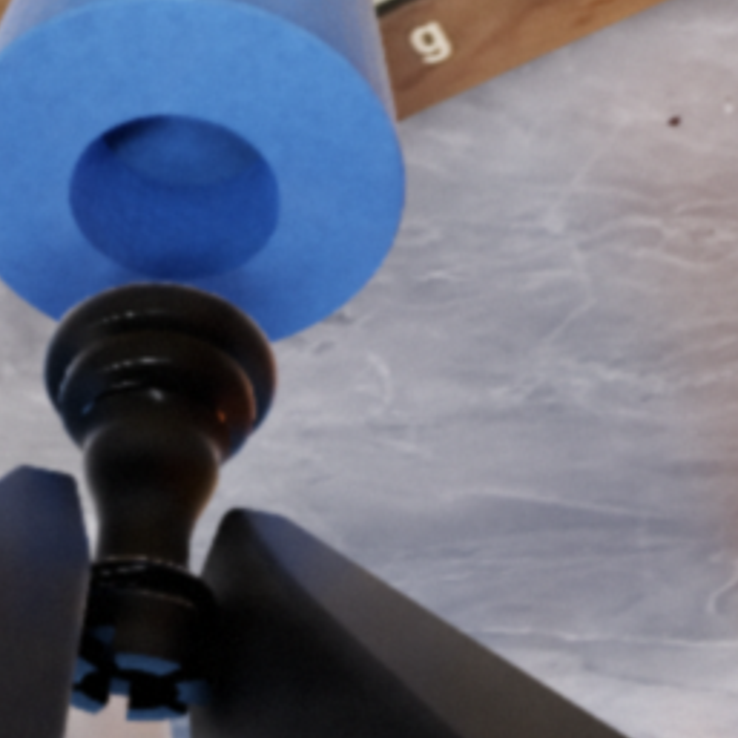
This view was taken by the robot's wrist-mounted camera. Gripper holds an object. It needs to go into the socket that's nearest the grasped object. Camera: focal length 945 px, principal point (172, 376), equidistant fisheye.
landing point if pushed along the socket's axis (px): (183, 178)
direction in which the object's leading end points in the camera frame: [0.07, -0.73, 0.68]
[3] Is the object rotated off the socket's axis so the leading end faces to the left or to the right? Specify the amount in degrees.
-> left, 0.6 degrees
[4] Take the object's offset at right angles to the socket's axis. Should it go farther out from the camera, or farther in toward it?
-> Farther out from the camera, 3.3 mm.
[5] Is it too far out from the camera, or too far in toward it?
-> Too far in toward the camera, 3.3 mm.
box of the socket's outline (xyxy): [68, 115, 280, 279]
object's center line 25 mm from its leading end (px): (132, 644)
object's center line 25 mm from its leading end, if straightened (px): (127, 650)
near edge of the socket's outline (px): (184, 115)
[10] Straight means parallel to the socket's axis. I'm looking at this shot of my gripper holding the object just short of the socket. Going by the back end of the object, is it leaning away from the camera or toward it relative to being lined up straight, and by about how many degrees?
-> Toward the camera, 2.6°
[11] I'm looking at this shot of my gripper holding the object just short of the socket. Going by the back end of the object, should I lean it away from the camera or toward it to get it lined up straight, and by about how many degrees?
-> Away from the camera, 2.6°
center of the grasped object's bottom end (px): (161, 362)
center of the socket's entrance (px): (173, 203)
